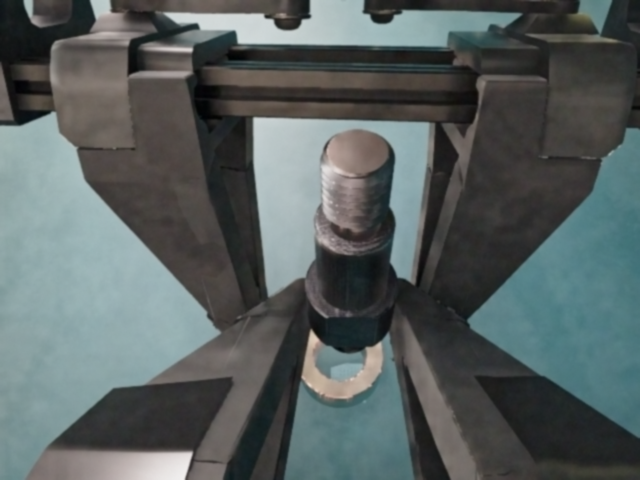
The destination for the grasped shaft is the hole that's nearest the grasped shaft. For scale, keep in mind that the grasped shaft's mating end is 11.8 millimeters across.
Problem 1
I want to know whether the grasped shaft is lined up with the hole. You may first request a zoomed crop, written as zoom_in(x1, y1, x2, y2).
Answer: zoom_in(280, 210, 480, 410)
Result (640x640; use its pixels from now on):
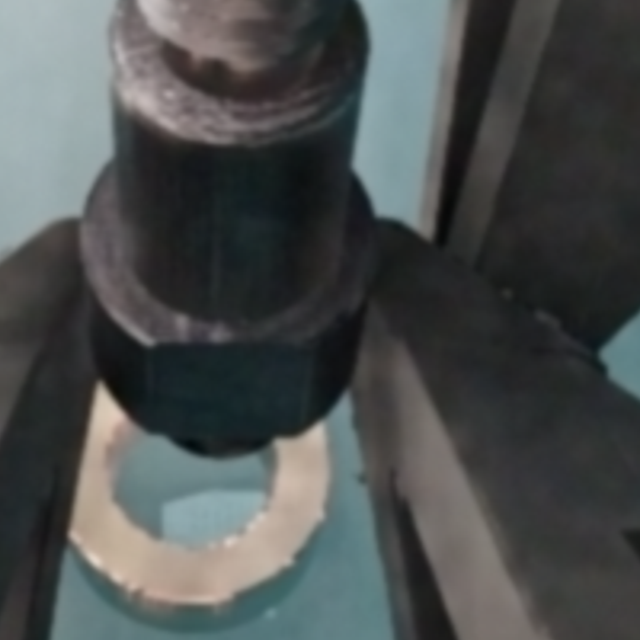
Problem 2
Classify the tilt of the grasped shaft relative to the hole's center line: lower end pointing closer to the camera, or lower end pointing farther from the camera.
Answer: Closer
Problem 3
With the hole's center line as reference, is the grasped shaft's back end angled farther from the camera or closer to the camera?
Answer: Farther
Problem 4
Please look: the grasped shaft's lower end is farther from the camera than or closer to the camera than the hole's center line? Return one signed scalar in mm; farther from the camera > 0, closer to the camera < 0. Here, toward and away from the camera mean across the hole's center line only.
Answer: -2.1
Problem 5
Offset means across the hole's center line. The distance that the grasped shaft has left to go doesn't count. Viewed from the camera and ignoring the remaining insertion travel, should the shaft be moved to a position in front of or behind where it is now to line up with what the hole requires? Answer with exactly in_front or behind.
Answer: behind
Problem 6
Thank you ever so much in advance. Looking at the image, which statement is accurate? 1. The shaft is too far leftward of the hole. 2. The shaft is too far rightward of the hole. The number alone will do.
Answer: 2
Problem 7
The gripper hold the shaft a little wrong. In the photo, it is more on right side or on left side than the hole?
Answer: Right side
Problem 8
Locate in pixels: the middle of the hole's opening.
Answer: (191, 463)
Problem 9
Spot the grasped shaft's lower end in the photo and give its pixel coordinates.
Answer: (218, 396)
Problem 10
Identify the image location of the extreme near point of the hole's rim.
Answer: (191, 547)
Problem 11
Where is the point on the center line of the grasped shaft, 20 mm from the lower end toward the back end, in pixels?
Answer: (223, 274)
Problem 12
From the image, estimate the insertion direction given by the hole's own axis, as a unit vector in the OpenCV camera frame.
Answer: [0.04, 0.53, 0.84]
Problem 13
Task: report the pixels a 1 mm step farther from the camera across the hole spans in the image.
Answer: 10.6
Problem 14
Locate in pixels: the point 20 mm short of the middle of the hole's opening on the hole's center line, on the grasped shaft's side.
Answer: (189, 374)
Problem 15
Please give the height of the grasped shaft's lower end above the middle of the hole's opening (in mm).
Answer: 20.5
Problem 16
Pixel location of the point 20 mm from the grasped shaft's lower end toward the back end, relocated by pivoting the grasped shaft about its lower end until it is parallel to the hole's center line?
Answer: (219, 284)
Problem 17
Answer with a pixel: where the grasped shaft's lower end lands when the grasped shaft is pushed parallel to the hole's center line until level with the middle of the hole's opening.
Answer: (217, 486)
